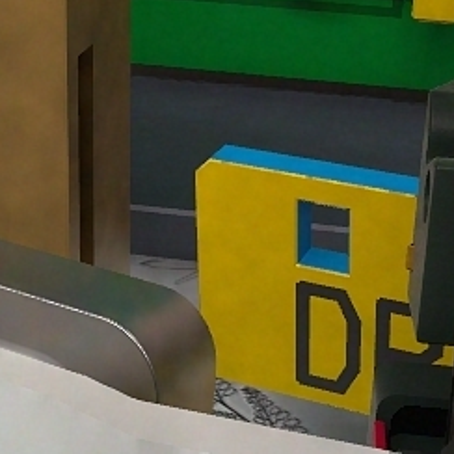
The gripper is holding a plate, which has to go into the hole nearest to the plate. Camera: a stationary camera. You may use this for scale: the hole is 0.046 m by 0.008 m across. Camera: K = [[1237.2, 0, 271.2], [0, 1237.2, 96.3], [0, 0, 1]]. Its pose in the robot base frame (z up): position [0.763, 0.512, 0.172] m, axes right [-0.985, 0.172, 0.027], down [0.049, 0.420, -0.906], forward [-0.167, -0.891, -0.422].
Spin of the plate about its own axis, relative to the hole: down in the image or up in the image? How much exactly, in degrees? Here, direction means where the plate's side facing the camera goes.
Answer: 3° down
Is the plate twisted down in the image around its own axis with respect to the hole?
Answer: Yes
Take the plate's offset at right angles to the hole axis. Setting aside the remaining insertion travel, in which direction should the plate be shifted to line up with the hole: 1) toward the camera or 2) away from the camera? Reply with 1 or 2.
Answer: 1
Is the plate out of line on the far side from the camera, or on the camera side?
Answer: On the far side from the camera, 3.2 mm.
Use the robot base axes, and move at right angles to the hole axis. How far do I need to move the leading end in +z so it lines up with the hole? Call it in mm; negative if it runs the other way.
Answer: 13.6
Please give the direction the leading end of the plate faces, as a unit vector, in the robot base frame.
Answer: [0.84, -0.54, -0.05]
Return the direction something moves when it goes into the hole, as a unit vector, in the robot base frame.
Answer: [0.93, -0.37, 0.00]
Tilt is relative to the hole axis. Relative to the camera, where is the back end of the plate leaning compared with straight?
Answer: Toward the camera
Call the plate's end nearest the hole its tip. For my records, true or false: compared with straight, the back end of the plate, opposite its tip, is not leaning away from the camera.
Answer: True
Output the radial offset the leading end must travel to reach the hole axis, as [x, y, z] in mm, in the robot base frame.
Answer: [-1.7, -4.3, 13.6]
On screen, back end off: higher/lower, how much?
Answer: Lower, 4°
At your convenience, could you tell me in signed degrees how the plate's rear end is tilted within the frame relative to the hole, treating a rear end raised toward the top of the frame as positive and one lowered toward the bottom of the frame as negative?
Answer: -4°
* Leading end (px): [206, 260]
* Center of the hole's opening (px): [86, 168]
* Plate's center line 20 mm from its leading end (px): [307, 282]
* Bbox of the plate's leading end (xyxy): [194, 148, 217, 367]
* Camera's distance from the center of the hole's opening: 23.2 cm
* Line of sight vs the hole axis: 72°
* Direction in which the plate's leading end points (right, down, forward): [-0.92, -0.14, 0.36]
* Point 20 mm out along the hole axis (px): [191, 181]
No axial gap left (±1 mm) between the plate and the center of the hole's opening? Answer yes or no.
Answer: No
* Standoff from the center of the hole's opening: 24.1 mm
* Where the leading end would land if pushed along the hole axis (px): [80, 243]
